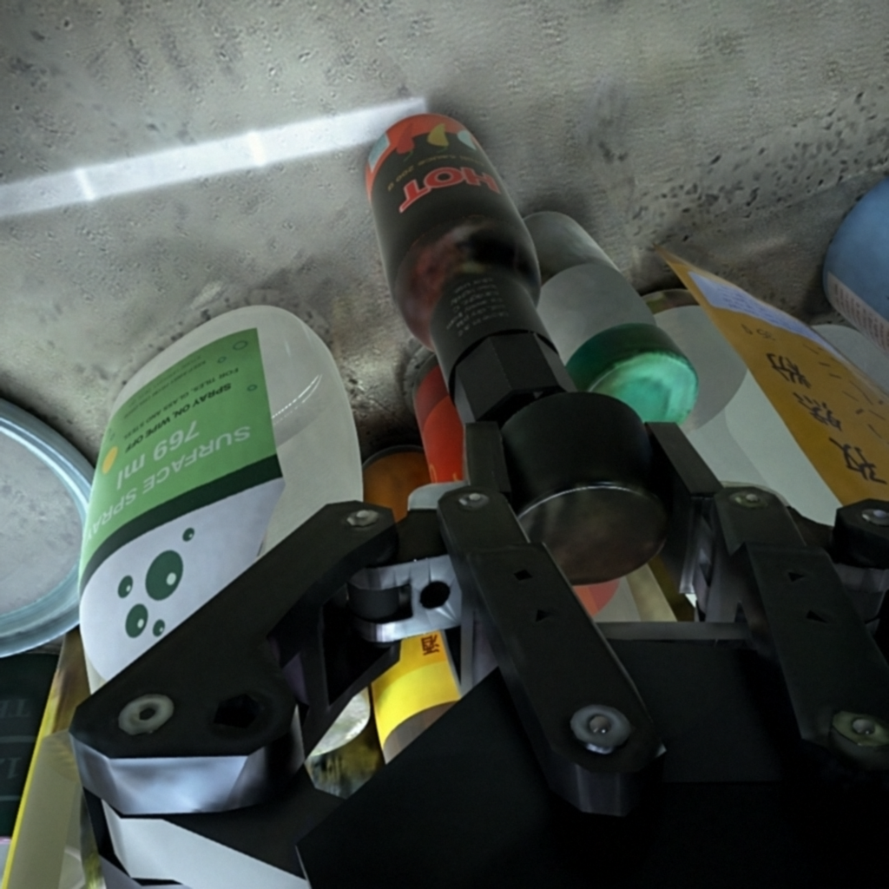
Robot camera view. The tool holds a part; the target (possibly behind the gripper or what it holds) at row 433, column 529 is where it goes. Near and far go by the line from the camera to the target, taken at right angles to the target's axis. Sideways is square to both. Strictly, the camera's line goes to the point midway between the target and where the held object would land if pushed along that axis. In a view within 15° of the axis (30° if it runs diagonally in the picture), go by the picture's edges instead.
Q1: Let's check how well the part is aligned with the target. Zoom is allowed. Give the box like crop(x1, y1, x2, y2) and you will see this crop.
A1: crop(440, 310, 710, 580)
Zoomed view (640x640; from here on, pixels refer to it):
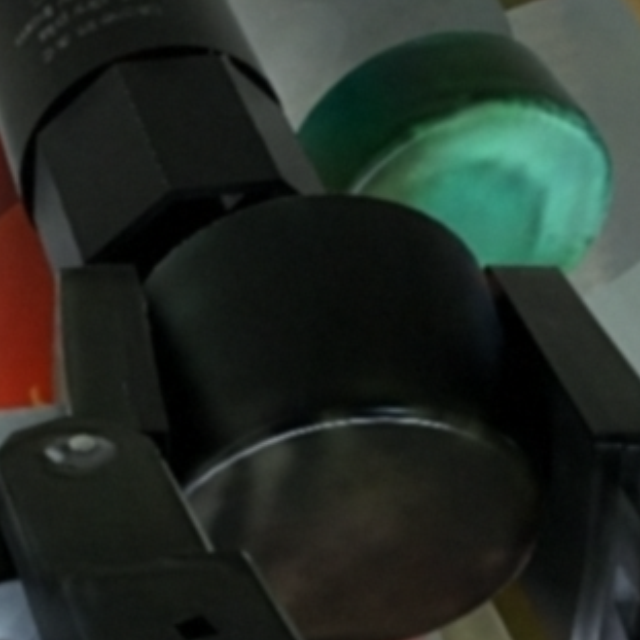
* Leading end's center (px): (305, 330)
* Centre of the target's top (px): (212, 292)
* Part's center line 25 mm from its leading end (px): (348, 540)
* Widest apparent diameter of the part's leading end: 367 px
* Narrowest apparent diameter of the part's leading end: 255 px
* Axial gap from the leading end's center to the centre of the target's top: 11.0 mm
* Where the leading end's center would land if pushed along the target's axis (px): (269, 257)
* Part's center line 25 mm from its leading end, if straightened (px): (399, 526)
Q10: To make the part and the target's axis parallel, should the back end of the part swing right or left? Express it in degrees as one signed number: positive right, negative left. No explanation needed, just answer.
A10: +10
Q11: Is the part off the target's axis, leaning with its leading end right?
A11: Yes
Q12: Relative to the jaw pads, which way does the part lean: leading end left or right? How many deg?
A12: Left, 1°
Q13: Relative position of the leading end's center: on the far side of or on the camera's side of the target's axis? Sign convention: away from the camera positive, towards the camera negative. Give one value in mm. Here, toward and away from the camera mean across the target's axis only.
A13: -1.2
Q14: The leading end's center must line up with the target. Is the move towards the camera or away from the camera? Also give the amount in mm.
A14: Away, 1.2 mm
